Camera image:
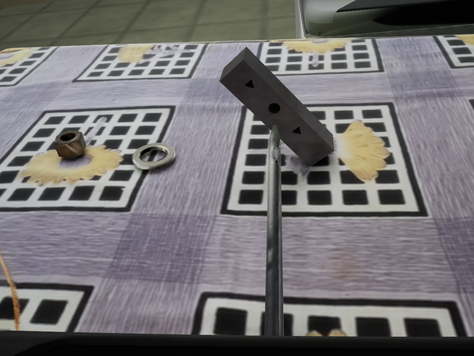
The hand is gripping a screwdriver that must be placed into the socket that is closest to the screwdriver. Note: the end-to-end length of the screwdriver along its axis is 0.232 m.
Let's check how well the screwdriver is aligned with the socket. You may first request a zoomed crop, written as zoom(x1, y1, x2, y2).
zoom(240, 100, 340, 200)
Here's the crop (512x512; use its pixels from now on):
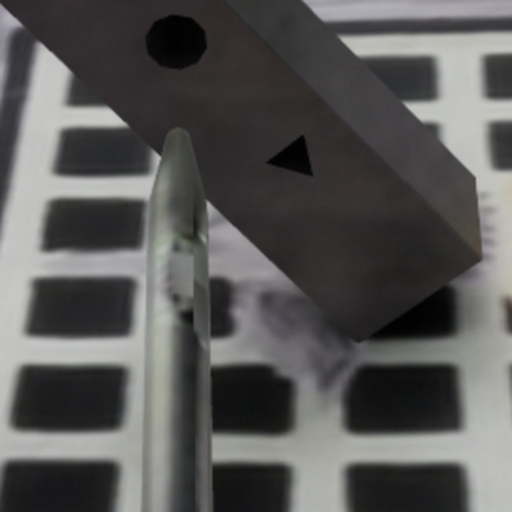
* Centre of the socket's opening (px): (176, 42)
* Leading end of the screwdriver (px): (178, 137)
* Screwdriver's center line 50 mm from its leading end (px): (168, 417)
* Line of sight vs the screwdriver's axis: 31°
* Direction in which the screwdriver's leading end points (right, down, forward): [0.08, -0.60, 0.79]
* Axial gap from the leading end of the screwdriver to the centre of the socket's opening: 26 mm
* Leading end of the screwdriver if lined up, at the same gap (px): (162, 157)
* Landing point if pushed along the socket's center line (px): (190, 23)

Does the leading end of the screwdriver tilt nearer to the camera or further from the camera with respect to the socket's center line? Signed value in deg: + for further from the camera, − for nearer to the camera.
+1

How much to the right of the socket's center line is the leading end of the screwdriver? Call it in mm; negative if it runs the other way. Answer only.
+1

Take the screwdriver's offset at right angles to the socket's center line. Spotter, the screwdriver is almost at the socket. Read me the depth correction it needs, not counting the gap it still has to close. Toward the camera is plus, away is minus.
-3 mm

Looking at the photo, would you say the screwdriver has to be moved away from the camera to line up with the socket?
Yes

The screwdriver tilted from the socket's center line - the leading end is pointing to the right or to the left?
Left
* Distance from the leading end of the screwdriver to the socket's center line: 3 mm
